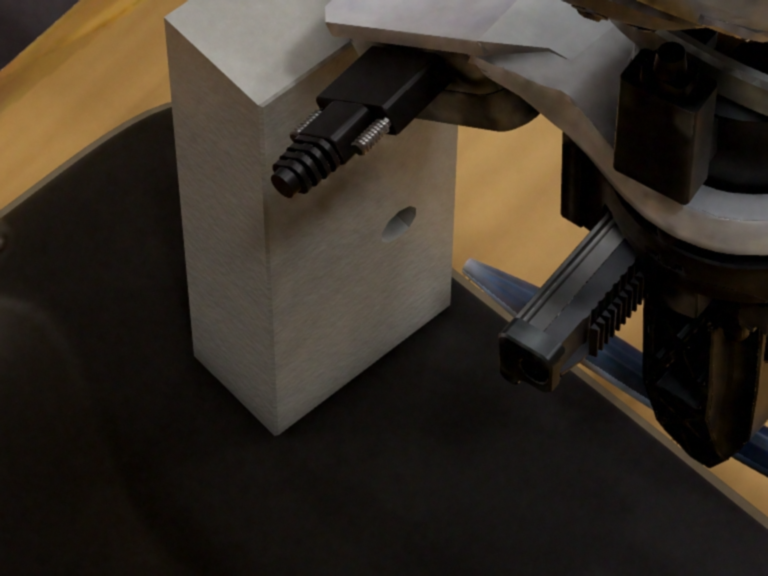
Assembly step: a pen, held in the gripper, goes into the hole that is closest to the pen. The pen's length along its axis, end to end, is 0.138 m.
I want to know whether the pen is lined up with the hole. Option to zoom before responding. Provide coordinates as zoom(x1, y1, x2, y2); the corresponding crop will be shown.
zoom(310, 150, 530, 370)
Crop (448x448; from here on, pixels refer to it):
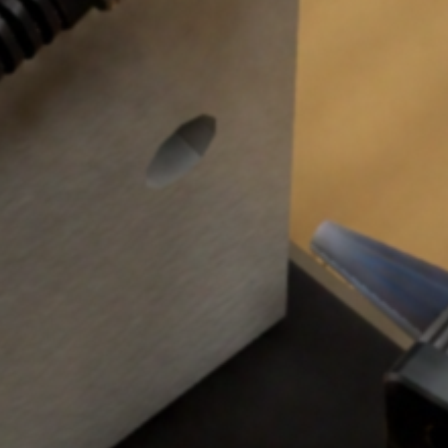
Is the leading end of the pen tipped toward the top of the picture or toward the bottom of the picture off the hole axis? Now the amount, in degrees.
Down, 11°
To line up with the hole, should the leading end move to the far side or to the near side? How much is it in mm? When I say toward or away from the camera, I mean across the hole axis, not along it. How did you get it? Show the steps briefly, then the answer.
Leading end at (319, 234), hole at (181, 151)
Gap along the axis ≈ 21.5 mm
Pushed straight in, it lands at (191, 115)
Its miss has a component of 17.3 px to the near side
Scale that way ≈ 3.62 px/mm
Offset = 17.3 / 3.62 = 4.8 mm
=> Far side, 4.8 mm
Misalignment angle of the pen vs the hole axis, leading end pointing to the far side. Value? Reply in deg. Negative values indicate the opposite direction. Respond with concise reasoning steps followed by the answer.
Leading end at (319, 234)
10 mm back along its center line: (392, 279)
If it were straight, that would be at (380, 291)
The difference has a component of 1.7 px to the far side
At about 3.37 px/mm, that's 1.7 / 3.37 = 0.5 mm
Its rear end leans asin(0.5 / 10) = 3° that way, so its leading end points to the near side
=> -3
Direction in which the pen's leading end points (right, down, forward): [-0.80, -0.49, 0.35]
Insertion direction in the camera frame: [-0.67, -0.63, 0.40]
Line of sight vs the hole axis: 66°
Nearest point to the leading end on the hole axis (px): (308, 270)
